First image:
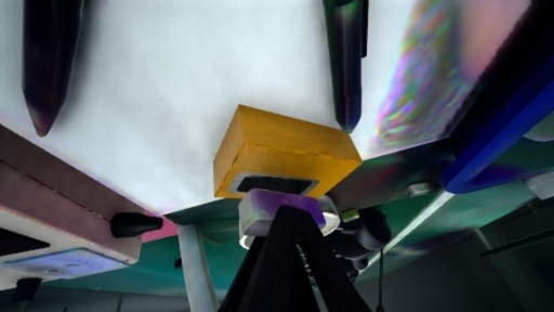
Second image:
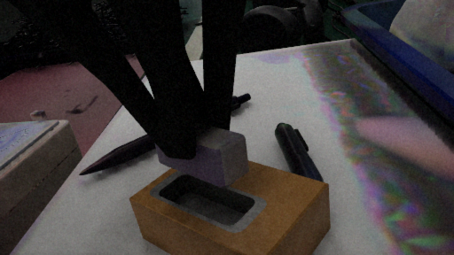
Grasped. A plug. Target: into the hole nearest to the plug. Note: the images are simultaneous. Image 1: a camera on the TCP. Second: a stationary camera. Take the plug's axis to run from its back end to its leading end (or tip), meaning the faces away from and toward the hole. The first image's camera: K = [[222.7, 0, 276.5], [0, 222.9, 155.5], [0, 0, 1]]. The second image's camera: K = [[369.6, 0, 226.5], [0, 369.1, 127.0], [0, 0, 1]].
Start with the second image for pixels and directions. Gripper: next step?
Swing the plug's back end 3 degrees left and 5 degrees toward the camera, pivoting on its leading end. Turn it 4 degrees counterclockwise, as seen from its back end. Move the plug 1.6 mm left and 4.2 mm toward the camera. Then guide it straight in.
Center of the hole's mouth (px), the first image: (276,186)
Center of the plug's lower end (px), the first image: (279,199)
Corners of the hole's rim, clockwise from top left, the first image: (246,174), (314,181), (299,195), (234,191)
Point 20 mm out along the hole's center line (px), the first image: (284,223)
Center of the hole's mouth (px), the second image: (204,197)
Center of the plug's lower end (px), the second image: (202,169)
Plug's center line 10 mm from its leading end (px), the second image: (198,145)
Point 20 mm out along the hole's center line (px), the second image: (193,152)
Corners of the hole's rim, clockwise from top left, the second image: (155,194), (183,173), (258,200), (231,228)
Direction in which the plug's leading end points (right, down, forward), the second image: [0.13, 0.92, 0.36]
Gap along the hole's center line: 9.5 mm
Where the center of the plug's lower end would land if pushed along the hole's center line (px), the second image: (207,189)
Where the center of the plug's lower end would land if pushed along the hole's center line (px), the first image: (275,182)
